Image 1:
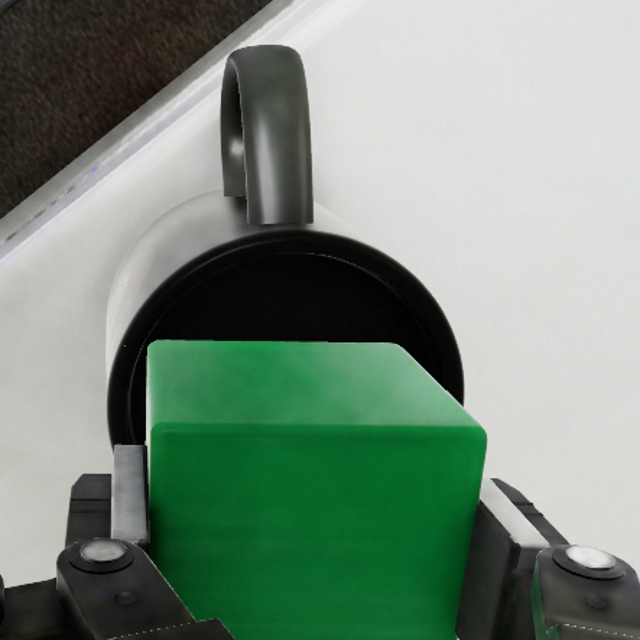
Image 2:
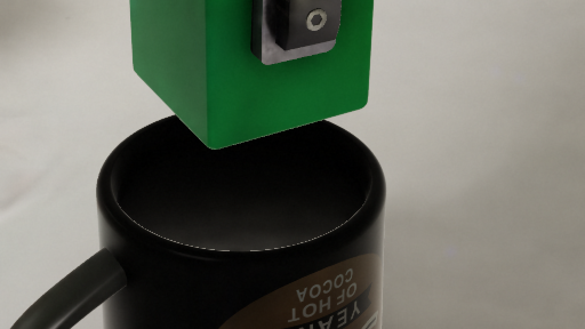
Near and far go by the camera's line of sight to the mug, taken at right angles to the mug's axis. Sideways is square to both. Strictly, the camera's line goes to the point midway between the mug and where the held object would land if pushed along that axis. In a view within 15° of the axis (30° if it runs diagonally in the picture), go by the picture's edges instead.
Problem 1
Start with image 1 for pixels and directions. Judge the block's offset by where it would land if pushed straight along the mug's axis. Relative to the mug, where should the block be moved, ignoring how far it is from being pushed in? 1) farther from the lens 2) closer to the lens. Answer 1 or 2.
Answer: 1
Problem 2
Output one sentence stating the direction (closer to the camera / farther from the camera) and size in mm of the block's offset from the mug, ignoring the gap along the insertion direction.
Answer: The block is 7.0 mm closer to the camera.
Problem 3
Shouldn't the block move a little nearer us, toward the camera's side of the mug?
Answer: No
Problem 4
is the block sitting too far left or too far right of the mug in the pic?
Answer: too far left
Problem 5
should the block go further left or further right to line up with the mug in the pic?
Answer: further right
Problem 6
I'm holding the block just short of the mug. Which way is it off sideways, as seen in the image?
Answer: Left.
